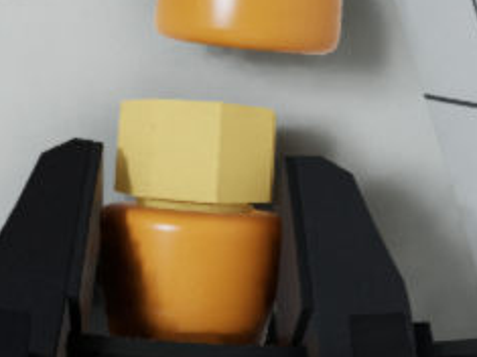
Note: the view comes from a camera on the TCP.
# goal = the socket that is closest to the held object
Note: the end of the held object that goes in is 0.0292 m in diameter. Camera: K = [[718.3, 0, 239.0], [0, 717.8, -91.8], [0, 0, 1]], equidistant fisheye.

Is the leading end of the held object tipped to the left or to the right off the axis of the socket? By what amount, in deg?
2° left
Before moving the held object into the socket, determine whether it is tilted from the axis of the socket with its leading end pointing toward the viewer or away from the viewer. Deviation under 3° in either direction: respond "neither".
Away
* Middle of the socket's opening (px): [244, 45]
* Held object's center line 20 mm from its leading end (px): [194, 209]
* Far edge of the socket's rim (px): [243, 43]
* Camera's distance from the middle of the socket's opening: 14.3 cm
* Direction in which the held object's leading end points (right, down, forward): [0.05, -0.93, 0.36]
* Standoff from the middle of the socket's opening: 13.2 mm
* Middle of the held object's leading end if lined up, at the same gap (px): [238, 111]
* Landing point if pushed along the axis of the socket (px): [207, 42]
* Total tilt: 12°
